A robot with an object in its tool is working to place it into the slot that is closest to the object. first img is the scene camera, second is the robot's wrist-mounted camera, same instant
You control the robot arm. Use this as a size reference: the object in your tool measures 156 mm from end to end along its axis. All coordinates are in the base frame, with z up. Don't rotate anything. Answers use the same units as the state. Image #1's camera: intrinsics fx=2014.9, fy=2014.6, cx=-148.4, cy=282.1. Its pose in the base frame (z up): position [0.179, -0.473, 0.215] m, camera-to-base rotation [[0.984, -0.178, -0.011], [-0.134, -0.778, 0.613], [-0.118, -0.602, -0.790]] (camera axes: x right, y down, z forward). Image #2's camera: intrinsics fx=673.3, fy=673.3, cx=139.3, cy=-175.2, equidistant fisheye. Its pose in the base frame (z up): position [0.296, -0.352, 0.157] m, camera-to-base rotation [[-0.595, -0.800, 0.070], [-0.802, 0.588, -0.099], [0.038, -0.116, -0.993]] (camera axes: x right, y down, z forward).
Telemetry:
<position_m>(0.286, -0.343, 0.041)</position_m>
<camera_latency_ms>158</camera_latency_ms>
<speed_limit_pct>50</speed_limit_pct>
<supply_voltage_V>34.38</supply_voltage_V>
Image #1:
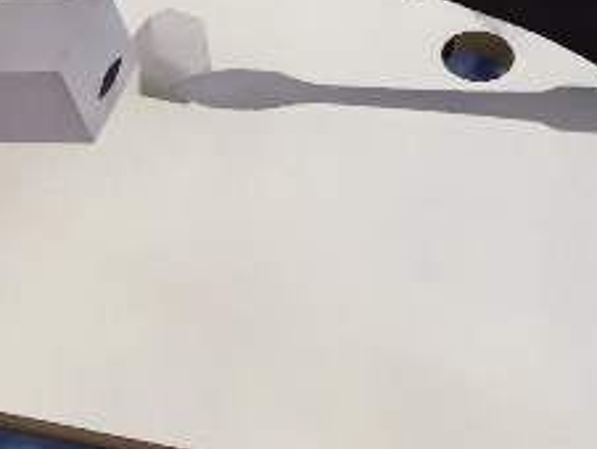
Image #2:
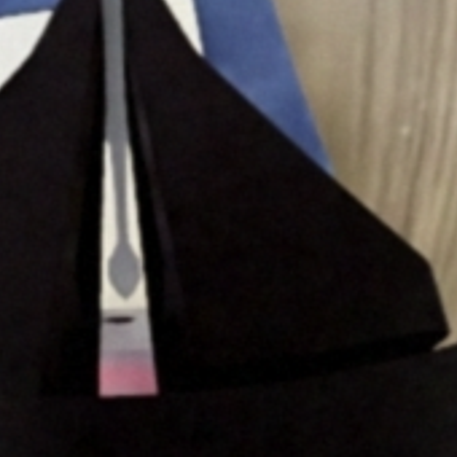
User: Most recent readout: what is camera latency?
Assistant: 158 ms
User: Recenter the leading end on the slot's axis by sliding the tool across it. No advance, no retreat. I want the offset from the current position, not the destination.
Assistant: (0.001, 0.002, -0.001)
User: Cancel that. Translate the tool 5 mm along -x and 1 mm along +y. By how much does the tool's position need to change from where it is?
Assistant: (-0.005, 0.001, 0.000)
